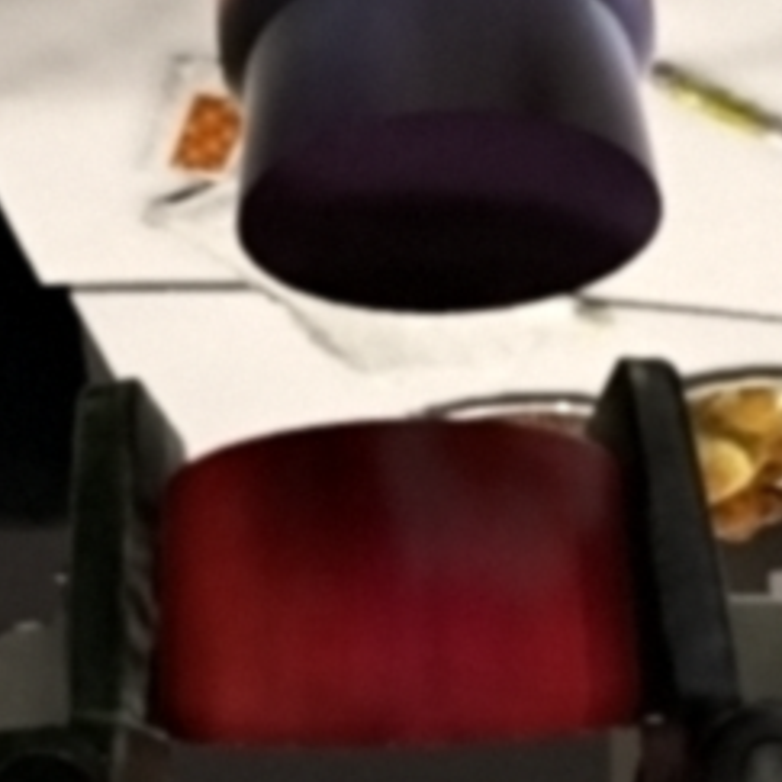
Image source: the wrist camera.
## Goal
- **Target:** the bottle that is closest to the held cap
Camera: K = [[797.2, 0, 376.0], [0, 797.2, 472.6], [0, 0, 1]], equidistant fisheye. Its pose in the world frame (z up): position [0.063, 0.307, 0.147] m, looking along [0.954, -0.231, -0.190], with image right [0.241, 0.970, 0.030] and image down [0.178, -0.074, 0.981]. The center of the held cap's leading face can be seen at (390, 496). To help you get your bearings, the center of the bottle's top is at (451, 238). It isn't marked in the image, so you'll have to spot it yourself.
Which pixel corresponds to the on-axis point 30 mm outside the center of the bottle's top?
(469, 546)
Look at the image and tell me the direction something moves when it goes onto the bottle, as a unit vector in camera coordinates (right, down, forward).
[-0.03, -0.98, 0.19]
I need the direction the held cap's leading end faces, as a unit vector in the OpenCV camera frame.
[-0.03, -0.96, 0.29]
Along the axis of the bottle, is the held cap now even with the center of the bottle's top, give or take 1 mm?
no
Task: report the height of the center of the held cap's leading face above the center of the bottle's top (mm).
22
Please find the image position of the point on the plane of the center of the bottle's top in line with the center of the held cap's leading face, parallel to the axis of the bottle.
(384, 316)
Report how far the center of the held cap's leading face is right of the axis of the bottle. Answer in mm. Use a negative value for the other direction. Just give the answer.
-8
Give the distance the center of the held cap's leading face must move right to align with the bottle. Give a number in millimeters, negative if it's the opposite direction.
8
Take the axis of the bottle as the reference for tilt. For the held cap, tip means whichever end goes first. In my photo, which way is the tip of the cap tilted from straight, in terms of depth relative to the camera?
Away from the camera
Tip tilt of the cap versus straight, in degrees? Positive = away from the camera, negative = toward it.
+6.1°
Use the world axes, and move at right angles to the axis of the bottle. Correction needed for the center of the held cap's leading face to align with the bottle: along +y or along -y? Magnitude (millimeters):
11 mm +y
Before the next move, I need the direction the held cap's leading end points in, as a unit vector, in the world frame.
[0.10, -0.02, -0.99]
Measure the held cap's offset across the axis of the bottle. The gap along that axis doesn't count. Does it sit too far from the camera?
Yes.
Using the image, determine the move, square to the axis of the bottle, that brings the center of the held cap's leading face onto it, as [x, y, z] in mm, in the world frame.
[-17.9, 11.1, 0.0]
